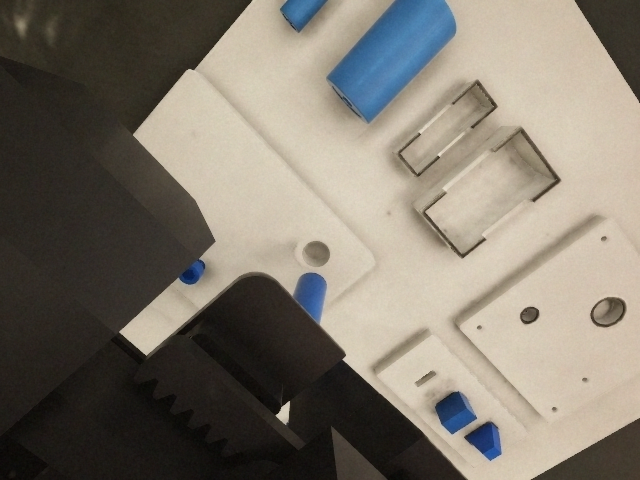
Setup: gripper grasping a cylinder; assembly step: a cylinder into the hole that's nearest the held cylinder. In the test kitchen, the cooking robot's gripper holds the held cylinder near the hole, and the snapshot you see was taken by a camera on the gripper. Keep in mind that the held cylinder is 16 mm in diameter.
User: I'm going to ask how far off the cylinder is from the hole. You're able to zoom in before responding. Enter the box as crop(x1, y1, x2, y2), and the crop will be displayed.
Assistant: crop(260, 210, 370, 320)
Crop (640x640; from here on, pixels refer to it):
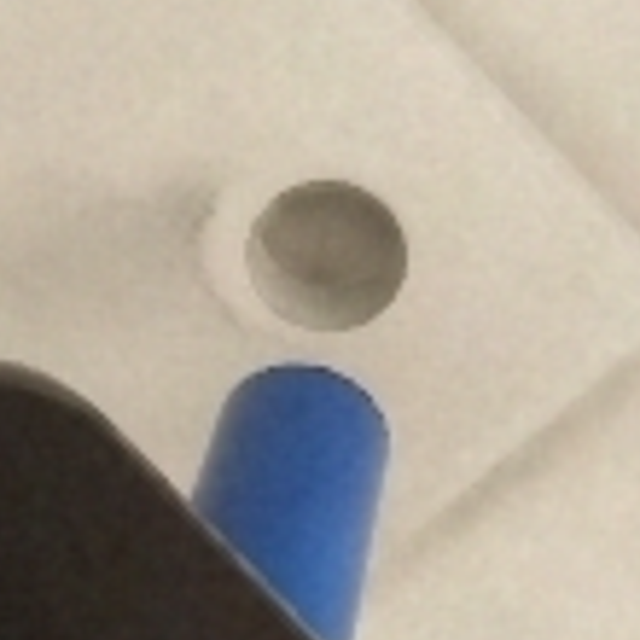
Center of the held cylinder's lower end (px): (303, 437)
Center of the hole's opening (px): (325, 257)
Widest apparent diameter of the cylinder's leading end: 176 px
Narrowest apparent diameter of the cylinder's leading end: 149 px
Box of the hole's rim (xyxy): [245, 182, 406, 331]
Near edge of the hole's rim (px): (334, 181)
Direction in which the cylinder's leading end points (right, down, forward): [0.12, -0.40, 0.91]
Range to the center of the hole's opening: 20.6 cm
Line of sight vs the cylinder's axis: 32.3°
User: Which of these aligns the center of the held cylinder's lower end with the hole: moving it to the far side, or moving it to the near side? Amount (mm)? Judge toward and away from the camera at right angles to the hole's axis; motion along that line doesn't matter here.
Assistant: Near side, 6.3 mm
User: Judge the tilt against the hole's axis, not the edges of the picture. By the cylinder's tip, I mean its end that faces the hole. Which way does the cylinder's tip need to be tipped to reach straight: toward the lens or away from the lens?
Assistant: Away from the lens, by 6.7°.
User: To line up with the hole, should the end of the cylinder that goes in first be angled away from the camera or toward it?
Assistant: away
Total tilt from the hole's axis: 8.2°
